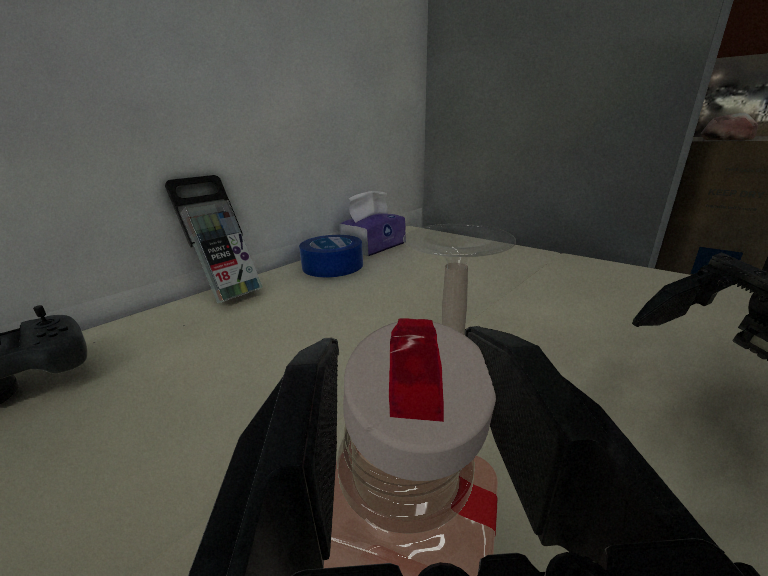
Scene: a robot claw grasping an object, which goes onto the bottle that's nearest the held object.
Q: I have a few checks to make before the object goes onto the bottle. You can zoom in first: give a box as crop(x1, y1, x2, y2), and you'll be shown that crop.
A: crop(240, 276, 540, 576)
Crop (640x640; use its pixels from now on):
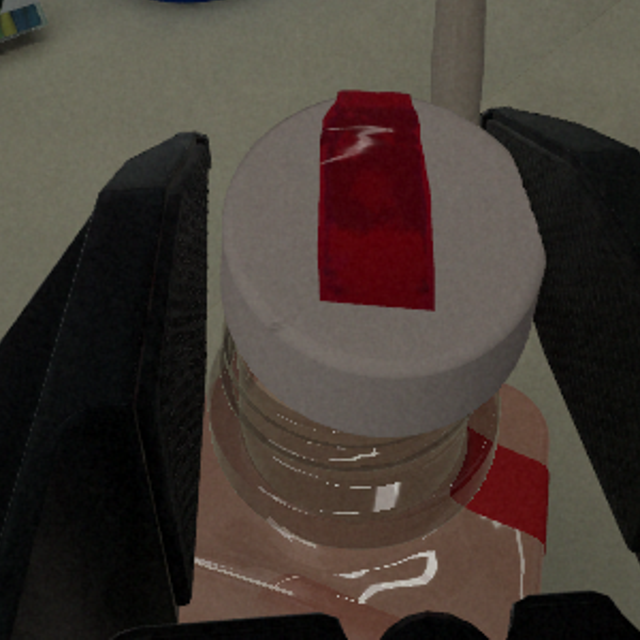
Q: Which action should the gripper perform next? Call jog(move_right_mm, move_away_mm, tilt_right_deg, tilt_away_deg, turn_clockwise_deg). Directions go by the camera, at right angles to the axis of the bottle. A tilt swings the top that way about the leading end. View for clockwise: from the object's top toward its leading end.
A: jog(-3.2, 0.6, -3, 19, 0)
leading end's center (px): (376, 271)
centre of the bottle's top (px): (351, 316)
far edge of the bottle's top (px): (353, 231)
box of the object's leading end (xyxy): [222, 148, 532, 438]
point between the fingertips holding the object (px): (363, 130)
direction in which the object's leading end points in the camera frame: [0.01, 0.73, 0.68]
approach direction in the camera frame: [0.03, 0.91, 0.40]
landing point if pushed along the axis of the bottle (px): (375, 320)
